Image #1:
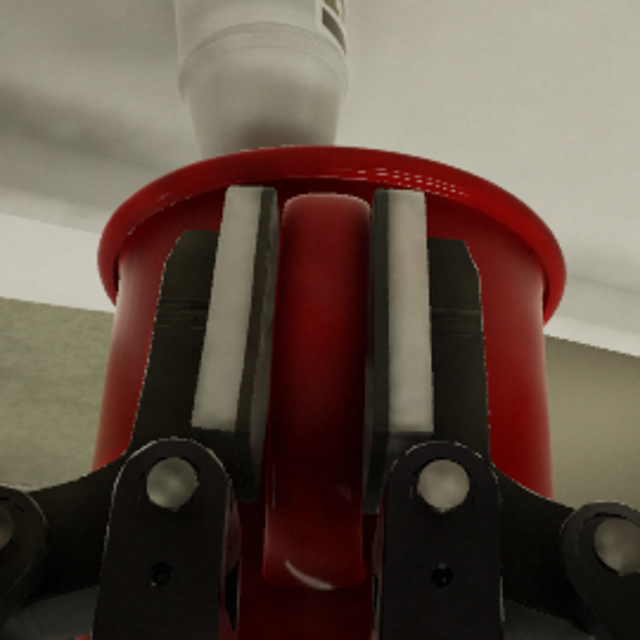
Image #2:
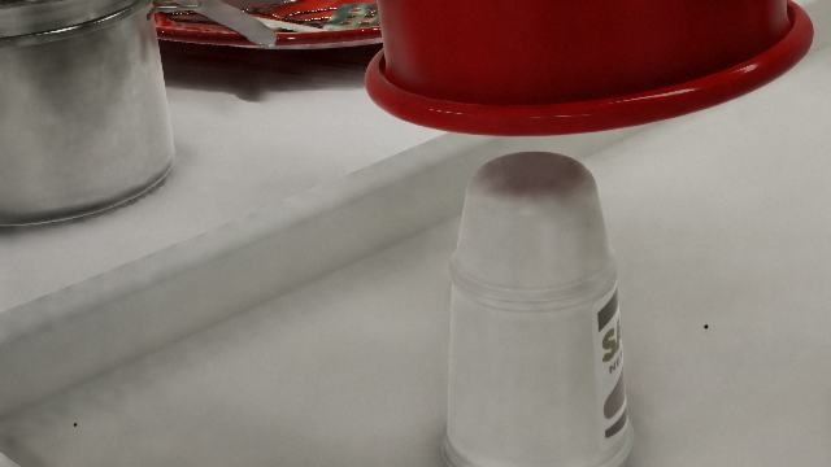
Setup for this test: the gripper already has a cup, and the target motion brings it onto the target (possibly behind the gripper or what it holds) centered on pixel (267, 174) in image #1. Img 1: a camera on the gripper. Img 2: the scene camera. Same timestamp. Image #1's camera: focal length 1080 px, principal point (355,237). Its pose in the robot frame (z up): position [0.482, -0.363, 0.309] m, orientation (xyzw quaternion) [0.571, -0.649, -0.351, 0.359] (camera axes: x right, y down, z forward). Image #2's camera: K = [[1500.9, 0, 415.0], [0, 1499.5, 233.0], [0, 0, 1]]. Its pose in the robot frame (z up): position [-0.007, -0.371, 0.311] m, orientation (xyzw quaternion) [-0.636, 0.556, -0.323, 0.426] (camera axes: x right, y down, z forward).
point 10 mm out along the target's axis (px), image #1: (268,215)
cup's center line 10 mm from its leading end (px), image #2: (580,17)
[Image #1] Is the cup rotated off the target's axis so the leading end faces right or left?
right
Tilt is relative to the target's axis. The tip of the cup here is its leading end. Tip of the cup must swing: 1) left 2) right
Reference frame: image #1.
1
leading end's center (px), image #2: (585,63)
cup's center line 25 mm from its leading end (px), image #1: (326,387)
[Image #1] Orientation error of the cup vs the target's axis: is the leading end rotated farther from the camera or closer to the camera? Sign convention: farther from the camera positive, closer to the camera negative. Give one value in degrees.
1
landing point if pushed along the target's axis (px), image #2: (587,170)
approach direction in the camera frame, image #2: [0.06, 0.90, 0.43]
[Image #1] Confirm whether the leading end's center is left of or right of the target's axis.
right
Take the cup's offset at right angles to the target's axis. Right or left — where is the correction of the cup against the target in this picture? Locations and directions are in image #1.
Left
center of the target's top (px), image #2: (530,167)
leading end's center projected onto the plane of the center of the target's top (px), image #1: (325,171)
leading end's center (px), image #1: (331,271)
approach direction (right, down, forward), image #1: [-0.07, -0.87, 0.50]
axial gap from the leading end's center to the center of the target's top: 24 mm
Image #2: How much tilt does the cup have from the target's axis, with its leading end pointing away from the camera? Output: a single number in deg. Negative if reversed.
-2
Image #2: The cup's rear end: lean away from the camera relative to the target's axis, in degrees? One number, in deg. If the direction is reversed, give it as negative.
2
